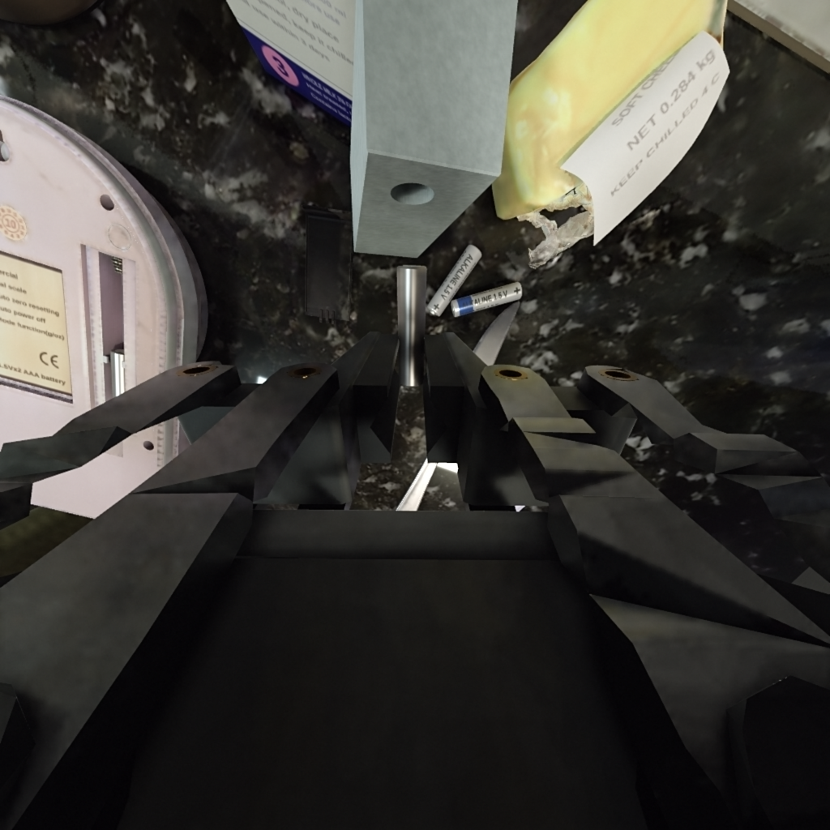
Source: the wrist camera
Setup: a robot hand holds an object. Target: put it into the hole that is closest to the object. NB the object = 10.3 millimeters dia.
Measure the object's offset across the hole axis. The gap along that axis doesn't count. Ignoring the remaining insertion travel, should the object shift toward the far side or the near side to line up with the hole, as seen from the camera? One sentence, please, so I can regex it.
It should shift toward the far side.

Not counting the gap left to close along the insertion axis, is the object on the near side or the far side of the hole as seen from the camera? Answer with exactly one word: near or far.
near

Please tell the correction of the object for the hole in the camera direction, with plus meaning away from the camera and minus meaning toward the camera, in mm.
+7 mm

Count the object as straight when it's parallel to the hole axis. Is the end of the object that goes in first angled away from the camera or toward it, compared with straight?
toward
